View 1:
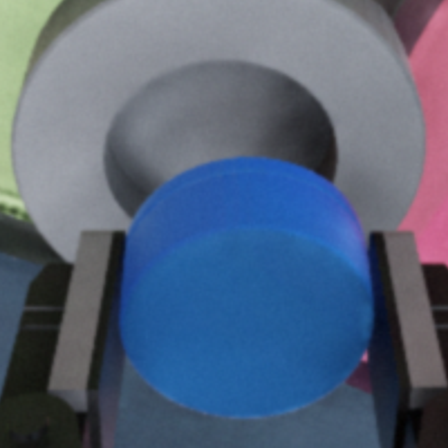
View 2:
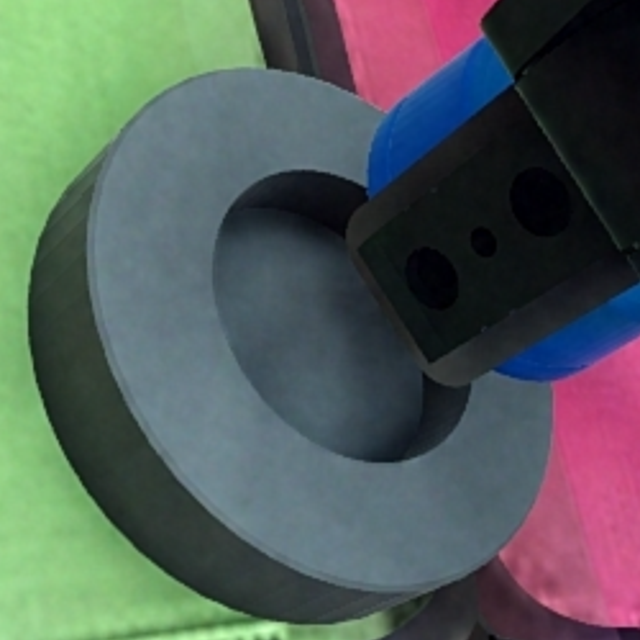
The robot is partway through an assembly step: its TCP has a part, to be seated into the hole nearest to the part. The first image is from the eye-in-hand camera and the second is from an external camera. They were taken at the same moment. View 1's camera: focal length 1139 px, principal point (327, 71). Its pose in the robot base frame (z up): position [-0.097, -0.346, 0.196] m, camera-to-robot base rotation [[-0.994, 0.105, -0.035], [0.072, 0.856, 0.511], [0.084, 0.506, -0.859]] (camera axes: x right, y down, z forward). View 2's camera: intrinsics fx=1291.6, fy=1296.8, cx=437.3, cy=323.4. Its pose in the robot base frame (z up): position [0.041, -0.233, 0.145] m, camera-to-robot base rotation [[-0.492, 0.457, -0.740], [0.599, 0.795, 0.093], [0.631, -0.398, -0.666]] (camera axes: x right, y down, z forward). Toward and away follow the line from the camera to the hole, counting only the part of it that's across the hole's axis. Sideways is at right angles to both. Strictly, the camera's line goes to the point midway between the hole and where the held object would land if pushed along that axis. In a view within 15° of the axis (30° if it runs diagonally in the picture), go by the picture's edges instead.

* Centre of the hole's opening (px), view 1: (222, 160)
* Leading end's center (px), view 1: (246, 252)
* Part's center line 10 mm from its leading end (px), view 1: (247, 292)
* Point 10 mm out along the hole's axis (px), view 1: (222, 193)
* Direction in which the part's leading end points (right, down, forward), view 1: [-0.08, -0.50, 0.86]
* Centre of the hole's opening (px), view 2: (351, 311)
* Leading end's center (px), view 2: (492, 236)
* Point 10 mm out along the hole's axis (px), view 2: (396, 280)
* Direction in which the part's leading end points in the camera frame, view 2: [-0.62, 0.40, 0.67]
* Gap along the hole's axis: 24.2 mm
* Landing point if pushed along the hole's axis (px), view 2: (376, 314)
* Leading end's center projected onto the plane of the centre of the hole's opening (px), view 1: (243, 169)
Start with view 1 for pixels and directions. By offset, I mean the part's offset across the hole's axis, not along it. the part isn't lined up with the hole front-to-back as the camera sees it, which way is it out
back, away from the camera
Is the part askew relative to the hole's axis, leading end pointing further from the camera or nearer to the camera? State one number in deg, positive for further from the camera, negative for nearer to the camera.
0
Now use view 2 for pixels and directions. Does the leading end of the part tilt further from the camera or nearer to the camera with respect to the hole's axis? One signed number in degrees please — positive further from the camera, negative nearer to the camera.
0
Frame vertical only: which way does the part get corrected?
Toward the top
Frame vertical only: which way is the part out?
Toward the bottom
